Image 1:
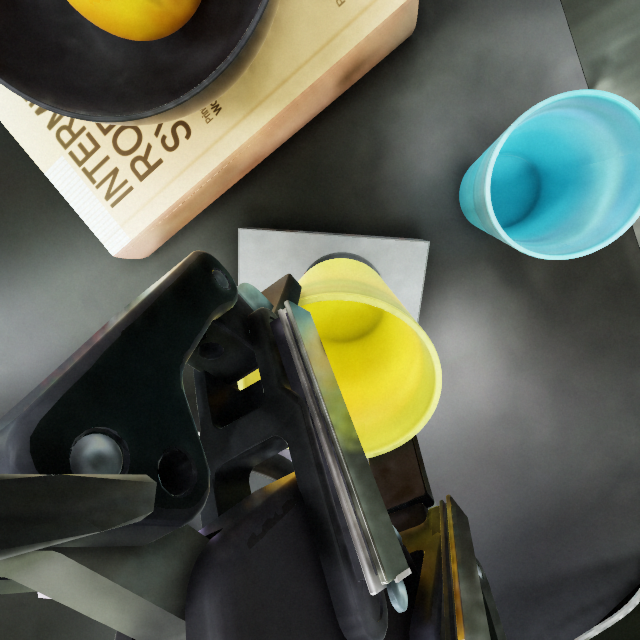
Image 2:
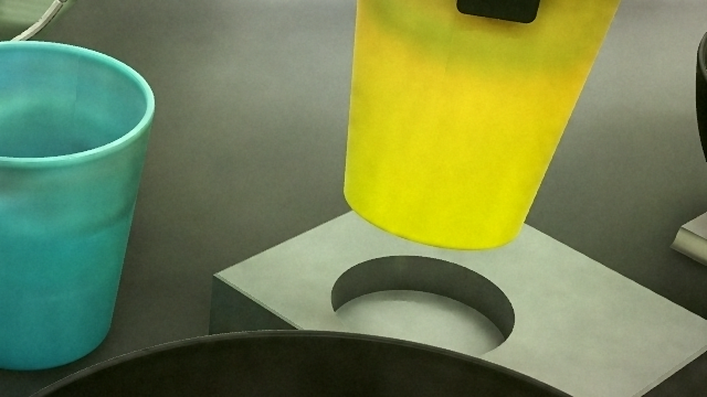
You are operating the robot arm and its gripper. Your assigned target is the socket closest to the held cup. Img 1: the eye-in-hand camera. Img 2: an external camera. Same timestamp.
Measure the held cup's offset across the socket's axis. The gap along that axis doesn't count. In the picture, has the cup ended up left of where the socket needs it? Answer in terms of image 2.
Yes
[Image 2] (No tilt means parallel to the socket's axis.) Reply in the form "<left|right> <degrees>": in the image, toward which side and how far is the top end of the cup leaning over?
right 4
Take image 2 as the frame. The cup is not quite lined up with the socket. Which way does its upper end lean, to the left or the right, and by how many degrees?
To the right, 4°
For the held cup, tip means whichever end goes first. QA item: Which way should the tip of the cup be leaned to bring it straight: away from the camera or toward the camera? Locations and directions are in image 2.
The tip should be leaned 9° away from the camera.
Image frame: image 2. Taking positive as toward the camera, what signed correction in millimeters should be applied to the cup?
-2 mm
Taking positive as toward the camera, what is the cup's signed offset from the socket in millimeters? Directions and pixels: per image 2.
+2 mm
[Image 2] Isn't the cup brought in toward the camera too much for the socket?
Yes
